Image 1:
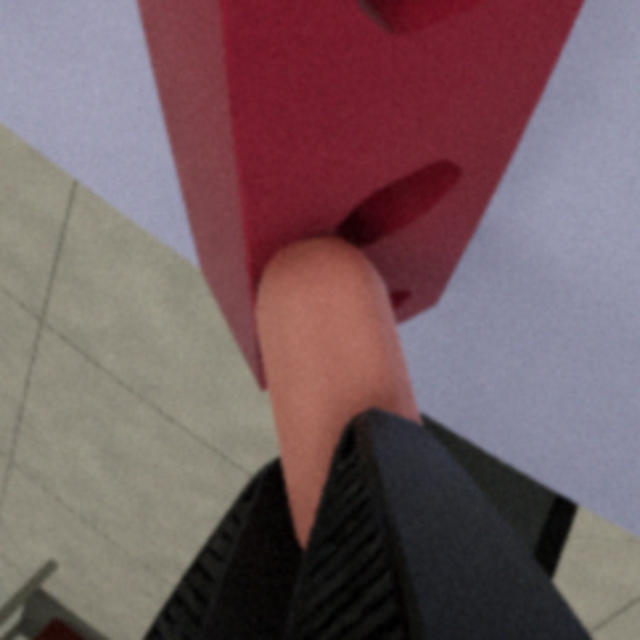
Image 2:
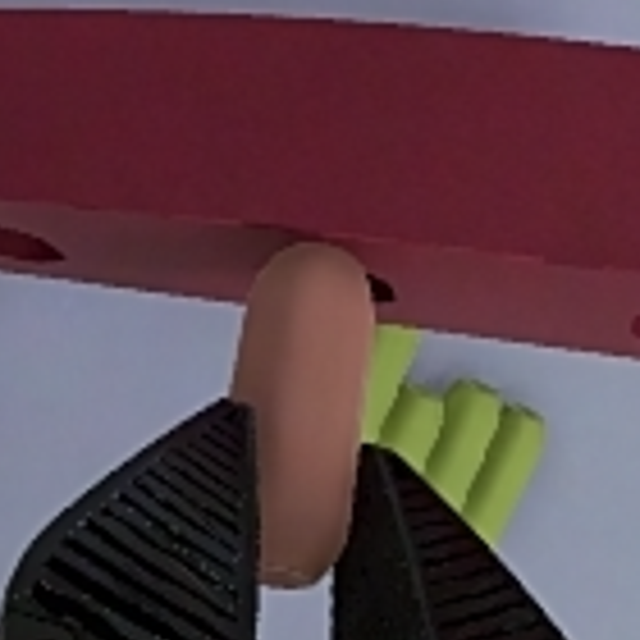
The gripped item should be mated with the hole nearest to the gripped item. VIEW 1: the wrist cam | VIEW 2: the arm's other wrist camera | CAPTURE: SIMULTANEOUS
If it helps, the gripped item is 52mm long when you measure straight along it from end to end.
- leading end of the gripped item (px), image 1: [310, 255]
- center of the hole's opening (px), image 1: [396, 207]
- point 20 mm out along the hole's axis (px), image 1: [457, 306]
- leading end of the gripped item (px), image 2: [319, 264]
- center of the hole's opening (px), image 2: [325, 282]
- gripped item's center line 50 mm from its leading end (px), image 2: [272, 561]
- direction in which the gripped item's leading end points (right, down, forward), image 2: [0.13, -0.85, 0.50]
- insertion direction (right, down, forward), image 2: [0.19, -0.96, 0.22]
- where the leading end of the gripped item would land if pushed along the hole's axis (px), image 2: [321, 253]
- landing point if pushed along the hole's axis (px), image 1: [305, 245]
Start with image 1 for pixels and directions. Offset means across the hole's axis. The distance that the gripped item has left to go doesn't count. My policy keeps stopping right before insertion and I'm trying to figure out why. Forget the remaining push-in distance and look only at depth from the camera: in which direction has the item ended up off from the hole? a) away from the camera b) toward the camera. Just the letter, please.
b
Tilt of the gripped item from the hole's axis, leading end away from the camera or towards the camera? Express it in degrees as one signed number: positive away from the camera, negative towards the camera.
10
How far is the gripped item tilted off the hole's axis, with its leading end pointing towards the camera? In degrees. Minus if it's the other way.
-10
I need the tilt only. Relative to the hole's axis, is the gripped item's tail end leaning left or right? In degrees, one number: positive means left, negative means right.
14
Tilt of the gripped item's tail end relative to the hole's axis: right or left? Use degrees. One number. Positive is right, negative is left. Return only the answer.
-14
